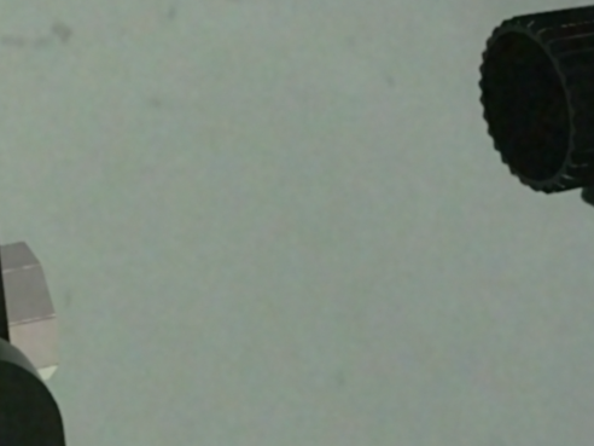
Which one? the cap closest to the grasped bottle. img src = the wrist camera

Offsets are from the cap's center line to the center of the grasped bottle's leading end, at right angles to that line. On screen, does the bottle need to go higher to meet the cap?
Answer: Yes
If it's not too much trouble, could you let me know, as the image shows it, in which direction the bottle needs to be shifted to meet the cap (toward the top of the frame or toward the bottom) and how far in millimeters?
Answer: Toward the top of the frame, 9 mm
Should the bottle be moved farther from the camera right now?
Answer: No
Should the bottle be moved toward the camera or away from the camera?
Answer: toward the camera
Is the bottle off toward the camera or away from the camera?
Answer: away from the camera
